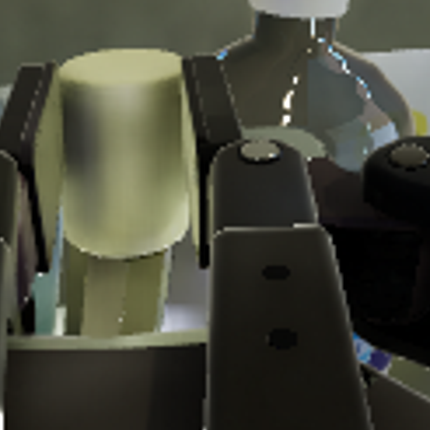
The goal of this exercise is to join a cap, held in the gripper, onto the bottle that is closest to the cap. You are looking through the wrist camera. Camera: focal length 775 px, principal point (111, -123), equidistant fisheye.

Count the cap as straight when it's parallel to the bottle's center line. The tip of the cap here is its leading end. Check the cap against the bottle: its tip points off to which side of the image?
Right
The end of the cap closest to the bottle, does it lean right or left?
It leans right.
